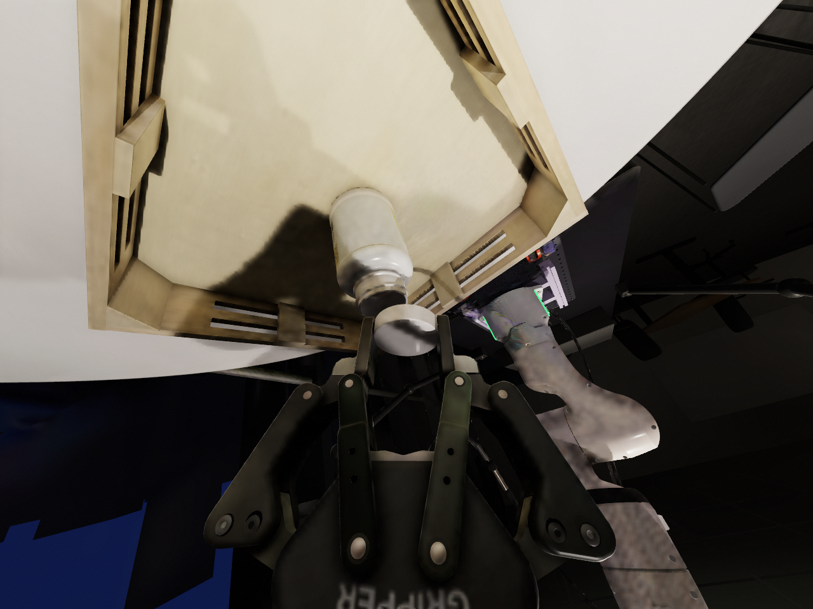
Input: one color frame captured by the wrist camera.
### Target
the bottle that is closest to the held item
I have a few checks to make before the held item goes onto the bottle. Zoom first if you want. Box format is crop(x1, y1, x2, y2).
crop(310, 220, 470, 380)
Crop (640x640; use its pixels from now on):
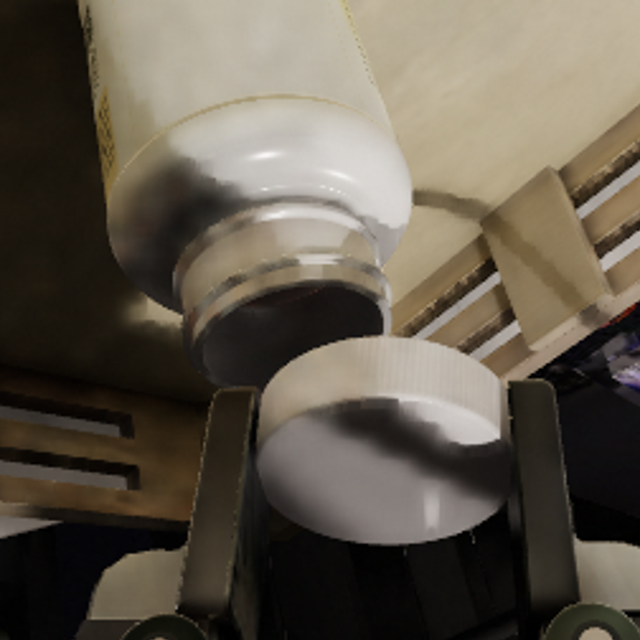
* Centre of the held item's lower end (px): (386, 420)
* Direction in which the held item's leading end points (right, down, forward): [0.02, -0.74, 0.67]
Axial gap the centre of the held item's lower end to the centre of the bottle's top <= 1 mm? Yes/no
No
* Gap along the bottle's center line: 20.6 mm
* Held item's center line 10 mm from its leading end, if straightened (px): (402, 476)
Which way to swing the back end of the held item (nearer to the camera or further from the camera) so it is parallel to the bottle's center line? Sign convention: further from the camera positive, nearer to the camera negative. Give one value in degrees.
11.4
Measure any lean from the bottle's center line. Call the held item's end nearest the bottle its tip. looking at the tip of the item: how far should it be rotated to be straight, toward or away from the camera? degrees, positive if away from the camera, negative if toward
-11.4°
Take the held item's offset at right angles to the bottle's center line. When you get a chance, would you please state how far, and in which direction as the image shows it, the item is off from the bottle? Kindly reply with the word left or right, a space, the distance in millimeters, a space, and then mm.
right 11.4 mm
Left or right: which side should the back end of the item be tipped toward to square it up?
Right
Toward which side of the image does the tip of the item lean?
Right
